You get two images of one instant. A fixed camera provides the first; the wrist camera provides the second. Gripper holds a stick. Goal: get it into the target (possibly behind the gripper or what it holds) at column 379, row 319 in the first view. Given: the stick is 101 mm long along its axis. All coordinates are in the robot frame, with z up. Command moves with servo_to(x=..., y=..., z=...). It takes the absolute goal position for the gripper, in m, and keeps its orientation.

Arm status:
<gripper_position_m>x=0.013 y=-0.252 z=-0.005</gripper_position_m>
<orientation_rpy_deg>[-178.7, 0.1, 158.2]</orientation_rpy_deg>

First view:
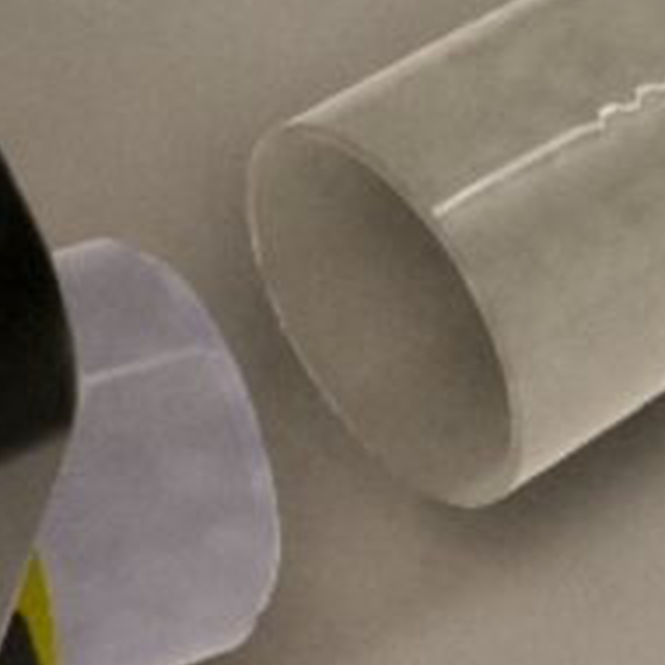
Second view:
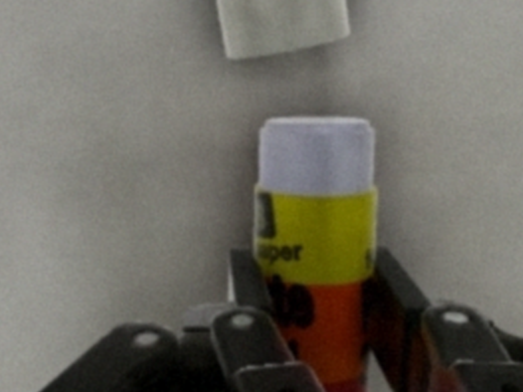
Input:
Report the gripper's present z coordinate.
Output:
-0.005
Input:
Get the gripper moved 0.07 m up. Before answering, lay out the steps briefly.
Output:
Now at x=0.013 y=-0.252 z=-0.005
Move by x=0.000 y=0.000 z=0.070
x: 0.013 + 0.000 = 0.013
y: -0.252 + 0.000 = -0.252
z: -0.005 + 0.070 = 0.065
=> servo_to(x=0.013, y=-0.252, z=0.065)
